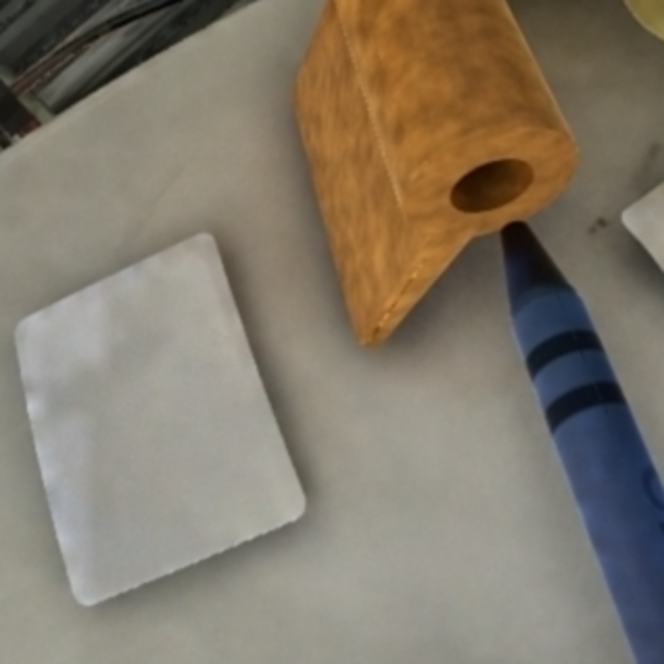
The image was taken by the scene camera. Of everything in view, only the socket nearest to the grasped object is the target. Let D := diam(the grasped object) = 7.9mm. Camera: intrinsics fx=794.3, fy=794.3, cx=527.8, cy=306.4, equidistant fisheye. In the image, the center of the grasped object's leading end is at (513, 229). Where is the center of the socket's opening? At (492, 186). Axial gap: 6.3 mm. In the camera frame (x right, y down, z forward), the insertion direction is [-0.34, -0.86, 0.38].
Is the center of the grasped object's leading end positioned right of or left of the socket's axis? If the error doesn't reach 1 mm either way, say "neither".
neither

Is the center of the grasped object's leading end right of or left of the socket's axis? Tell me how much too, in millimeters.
0 mm

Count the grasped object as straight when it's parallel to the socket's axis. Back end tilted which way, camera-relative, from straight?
Toward the camera.

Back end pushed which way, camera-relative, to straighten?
Away from the camera.

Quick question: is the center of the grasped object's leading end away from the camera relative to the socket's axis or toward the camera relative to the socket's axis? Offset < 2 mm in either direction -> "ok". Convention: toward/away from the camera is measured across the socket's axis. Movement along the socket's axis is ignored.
ok

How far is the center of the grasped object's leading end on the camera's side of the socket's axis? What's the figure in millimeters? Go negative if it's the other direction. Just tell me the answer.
0

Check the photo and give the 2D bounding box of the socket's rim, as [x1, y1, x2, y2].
[449, 158, 533, 212]

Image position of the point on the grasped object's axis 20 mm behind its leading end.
(573, 377)

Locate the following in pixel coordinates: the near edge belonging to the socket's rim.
(483, 164)

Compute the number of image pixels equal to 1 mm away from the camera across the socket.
4.5

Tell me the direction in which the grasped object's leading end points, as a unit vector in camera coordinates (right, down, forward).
[-0.30, -0.78, 0.55]

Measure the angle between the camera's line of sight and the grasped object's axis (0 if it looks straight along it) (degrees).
51

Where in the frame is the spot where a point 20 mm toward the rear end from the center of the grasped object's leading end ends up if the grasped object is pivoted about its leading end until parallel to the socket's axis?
(578, 391)

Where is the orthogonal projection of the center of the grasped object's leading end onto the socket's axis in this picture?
(510, 231)
